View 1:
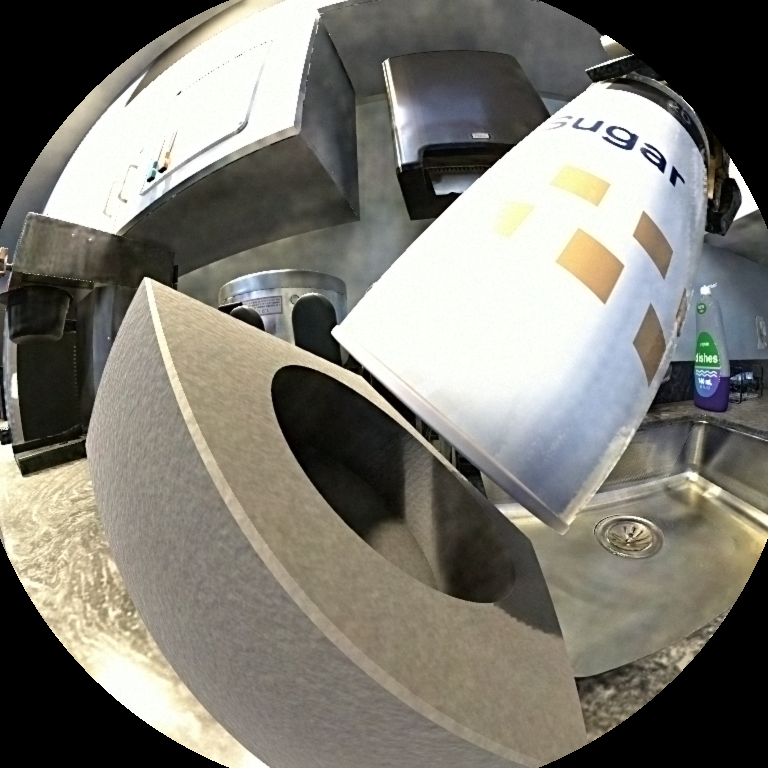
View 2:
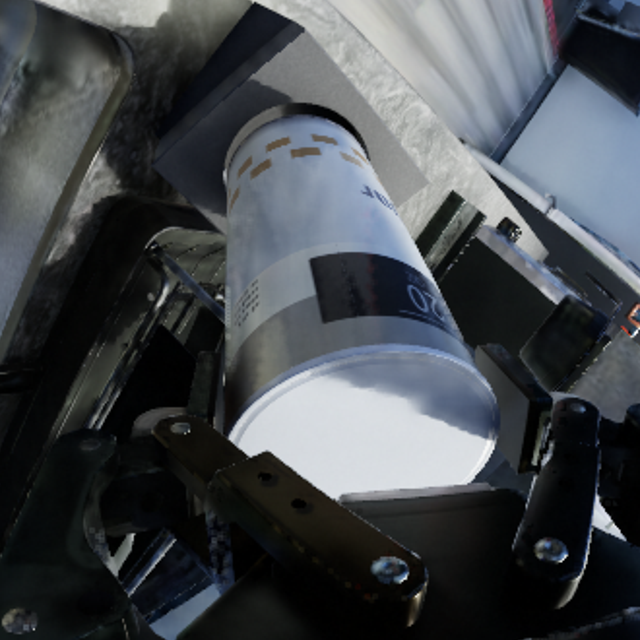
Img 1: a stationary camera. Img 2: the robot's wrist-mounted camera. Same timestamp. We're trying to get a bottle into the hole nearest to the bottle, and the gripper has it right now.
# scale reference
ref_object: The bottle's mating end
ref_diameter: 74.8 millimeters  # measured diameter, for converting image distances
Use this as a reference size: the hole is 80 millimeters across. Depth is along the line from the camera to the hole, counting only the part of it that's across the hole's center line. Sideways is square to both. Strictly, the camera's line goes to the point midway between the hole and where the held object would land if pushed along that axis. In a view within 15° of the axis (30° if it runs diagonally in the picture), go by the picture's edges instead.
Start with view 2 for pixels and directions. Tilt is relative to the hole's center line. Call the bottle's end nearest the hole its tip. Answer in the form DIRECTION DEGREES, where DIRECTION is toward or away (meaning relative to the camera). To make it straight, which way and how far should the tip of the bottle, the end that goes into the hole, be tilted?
away 2.9
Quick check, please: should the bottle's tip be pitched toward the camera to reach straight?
No
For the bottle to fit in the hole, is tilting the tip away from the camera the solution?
Yes
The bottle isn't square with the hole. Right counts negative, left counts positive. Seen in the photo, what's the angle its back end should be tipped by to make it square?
-1.6°
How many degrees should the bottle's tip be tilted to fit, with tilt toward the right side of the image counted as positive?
-1.6°
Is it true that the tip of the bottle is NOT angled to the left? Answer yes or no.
yes
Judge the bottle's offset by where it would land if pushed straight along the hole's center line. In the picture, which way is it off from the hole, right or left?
left
